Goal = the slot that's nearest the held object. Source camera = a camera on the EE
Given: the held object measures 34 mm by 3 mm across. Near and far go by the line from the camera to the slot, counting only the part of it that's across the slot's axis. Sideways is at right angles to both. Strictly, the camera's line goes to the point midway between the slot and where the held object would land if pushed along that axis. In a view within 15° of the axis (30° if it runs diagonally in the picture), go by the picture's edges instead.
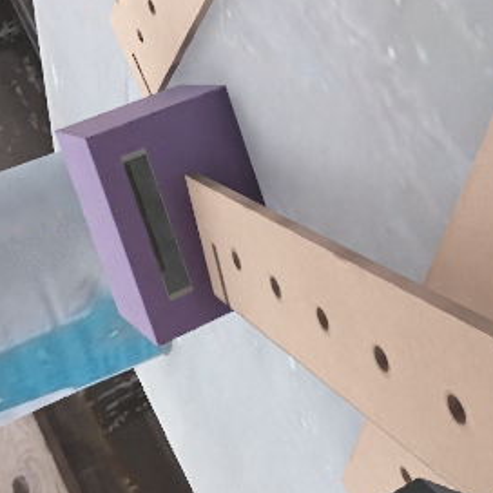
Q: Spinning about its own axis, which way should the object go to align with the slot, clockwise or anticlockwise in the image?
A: It should go anticlockwise.
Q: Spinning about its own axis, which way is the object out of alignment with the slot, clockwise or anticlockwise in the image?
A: It's out clockwise.
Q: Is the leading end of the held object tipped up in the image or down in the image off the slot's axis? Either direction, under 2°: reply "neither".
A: Up
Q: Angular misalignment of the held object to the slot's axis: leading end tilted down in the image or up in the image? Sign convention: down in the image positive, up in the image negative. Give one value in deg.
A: -3.8
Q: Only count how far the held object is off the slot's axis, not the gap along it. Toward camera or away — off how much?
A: 13 mm away from the camera.
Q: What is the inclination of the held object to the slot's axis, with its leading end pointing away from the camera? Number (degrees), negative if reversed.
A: -2.2
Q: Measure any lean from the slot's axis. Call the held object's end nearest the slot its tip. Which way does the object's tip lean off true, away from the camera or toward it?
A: Toward
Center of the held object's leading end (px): [205, 233]
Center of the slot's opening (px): [157, 224]
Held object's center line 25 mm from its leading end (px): [238, 256]
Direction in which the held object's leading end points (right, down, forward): [-0.40, -0.06, 0.91]
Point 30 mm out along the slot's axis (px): [193, 241]
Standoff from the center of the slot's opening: 1 mm
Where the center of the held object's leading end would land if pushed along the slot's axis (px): [203, 233]
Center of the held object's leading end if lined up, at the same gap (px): [158, 225]
